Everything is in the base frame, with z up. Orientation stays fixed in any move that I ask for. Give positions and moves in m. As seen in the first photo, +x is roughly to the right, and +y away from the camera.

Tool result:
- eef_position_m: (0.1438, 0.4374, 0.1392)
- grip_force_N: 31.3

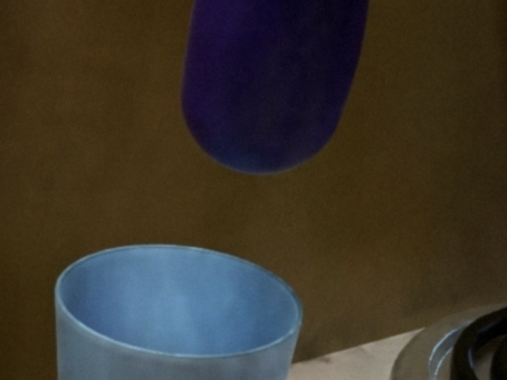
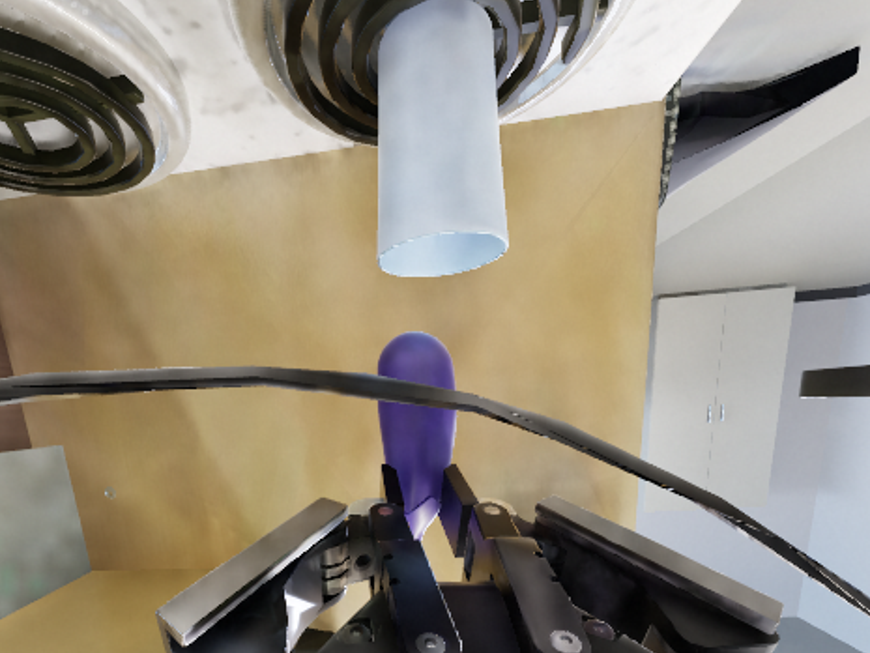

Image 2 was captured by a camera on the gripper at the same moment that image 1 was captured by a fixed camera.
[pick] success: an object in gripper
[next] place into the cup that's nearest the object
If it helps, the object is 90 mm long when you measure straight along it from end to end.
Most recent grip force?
31.3 N
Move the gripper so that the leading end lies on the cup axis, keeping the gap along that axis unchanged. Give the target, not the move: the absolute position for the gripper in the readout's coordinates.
(0.1338, 0.4305, 0.1392)
